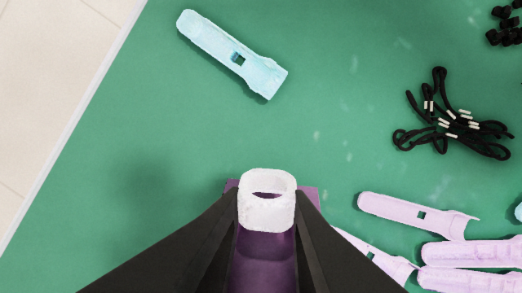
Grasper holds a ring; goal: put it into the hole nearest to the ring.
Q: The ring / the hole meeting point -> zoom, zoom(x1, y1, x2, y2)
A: zoom(200, 163, 330, 293)
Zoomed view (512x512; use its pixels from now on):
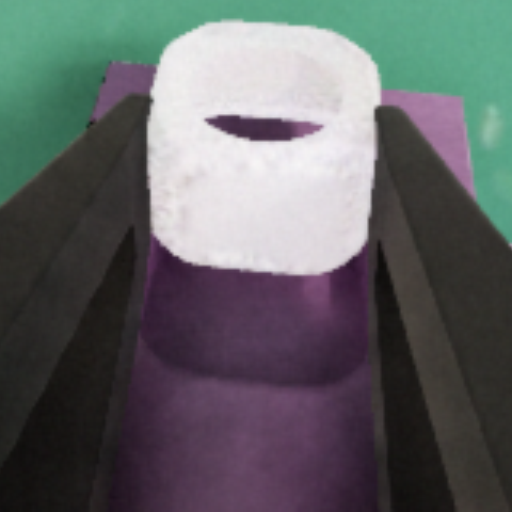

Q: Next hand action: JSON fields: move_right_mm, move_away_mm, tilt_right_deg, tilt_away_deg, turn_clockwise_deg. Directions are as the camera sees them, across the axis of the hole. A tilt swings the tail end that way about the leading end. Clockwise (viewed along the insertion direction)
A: {"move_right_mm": 0.6, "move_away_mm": -4.1, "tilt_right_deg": 2, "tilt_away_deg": 0, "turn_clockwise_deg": 0}
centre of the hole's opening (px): (257,277)
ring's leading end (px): (261,184)
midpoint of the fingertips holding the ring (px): (262,141)
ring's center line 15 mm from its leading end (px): (265,90)
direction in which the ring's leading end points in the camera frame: [-0.02, 0.85, 0.52]
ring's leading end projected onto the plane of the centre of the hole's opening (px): (255,251)
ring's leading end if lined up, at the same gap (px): (263,210)
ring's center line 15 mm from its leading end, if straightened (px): (269,91)
